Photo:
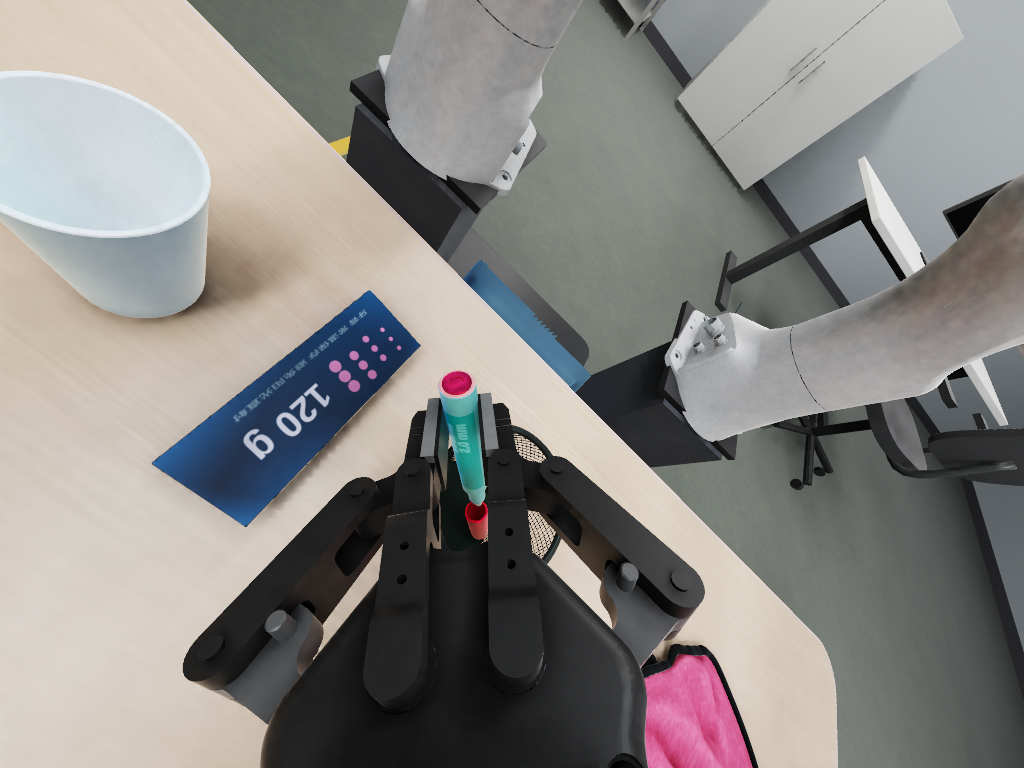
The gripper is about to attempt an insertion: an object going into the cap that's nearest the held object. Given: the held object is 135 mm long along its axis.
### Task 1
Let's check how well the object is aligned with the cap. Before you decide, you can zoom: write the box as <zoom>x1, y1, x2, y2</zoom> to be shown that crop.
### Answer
<zoom>420, 460, 520, 560</zoom>
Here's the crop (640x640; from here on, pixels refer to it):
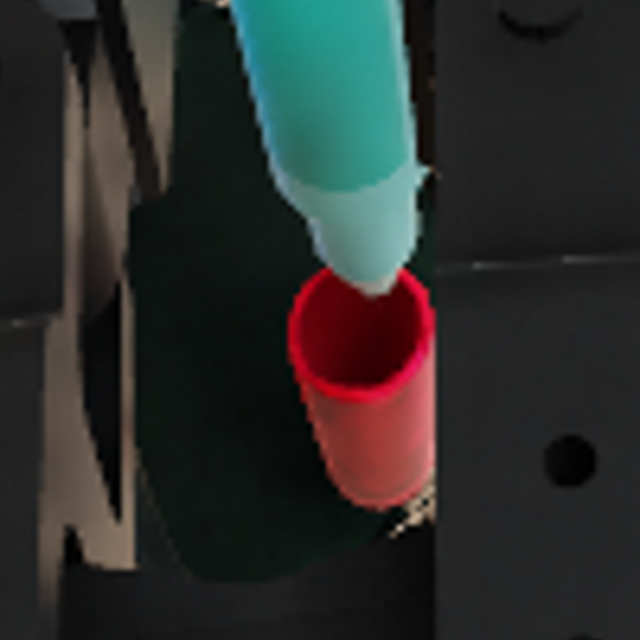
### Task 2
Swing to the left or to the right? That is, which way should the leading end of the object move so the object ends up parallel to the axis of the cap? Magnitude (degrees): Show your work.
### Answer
Leading end at (376, 283)
50 mm back along its center line: (339, 83)
If it were straight, that would be at (345, 79)
The difference has a component of 6.0 px to the left
At about 10.69 px/mm, that's 6.0 / 10.69 = 0.6 mm
Its tail end leans asin(0.6 / 50) = 1° that way, so its leading end points to the right
Answer: 1° left
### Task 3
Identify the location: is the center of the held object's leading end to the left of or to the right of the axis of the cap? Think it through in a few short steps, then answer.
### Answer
Leading end at (376, 283), cap at (359, 326)
Gap along the axis ≈ 6.8 mm
Pushed straight in, it lands at (379, 306)
Its miss has a component of 22.4 px to the right
Scale that way ≈ 8.91 px/mm
Offset = 22.4 / 8.91 = 2.5 mm
Answer: right
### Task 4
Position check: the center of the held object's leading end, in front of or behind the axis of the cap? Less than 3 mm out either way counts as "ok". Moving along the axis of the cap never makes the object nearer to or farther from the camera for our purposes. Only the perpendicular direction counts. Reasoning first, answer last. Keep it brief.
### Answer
Leading end at (376, 283), cap at (359, 326)
Gap along the axis ≈ 6.8 mm
Pushed straight in, it lands at (379, 306)
Its miss has a component of 14.9 px away from the viewer
Scale that way ≈ 8.65 px/mm
Offset = 14.9 / 8.65 = 1.7 mm
Answer: ok
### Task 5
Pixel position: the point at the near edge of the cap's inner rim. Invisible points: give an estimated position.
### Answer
(369, 387)
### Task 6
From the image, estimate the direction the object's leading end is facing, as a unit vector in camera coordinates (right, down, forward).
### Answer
[0.00, 0.64, 0.77]
